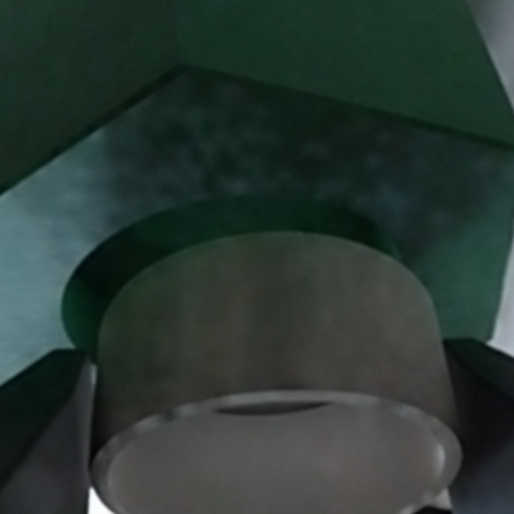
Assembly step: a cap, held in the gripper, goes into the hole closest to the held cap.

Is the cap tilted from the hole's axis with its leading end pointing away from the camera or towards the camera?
Away
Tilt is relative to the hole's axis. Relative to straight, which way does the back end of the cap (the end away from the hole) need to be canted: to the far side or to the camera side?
Far side
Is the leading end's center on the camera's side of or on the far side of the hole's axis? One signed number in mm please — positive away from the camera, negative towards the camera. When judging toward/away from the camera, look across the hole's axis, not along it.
-0.7
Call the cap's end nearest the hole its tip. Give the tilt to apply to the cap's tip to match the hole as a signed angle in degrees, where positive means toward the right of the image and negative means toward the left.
-5°
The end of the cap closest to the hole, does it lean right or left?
It leans right.
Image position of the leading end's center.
[268, 328]
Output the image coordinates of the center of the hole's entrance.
[234, 307]
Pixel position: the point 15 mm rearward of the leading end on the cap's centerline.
[274, 446]
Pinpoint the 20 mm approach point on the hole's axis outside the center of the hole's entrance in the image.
[256, 464]
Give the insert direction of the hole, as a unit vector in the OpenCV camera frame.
[-0.10, -0.79, 0.60]
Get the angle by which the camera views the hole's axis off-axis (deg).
57 deg
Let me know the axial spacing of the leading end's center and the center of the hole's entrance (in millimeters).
3.9 mm
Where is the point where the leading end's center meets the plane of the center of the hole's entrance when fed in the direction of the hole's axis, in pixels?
[263, 299]
